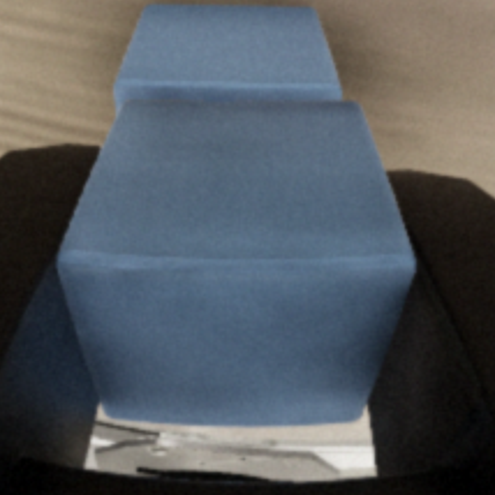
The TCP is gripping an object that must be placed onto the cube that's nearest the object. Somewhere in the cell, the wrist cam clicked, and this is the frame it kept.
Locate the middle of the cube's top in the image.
(225, 175)
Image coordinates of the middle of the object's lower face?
(240, 192)
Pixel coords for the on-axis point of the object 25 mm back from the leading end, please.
(237, 348)
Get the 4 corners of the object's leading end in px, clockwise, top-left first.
(119, 96), (363, 99), (336, 263), (139, 261)
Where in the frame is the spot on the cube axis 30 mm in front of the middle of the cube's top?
(212, 373)
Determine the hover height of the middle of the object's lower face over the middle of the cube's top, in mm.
3.5 mm
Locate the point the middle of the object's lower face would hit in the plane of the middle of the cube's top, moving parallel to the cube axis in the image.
(240, 174)
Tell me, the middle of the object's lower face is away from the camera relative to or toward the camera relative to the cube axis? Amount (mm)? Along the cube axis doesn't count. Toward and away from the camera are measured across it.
toward, 0.4 mm
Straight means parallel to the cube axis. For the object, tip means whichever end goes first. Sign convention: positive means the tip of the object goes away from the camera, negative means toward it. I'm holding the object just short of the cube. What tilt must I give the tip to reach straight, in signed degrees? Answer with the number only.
-5
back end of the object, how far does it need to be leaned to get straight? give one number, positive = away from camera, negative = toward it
+5°
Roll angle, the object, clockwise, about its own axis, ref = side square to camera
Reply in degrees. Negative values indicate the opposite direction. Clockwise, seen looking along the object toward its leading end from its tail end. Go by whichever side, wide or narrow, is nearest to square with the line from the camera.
0
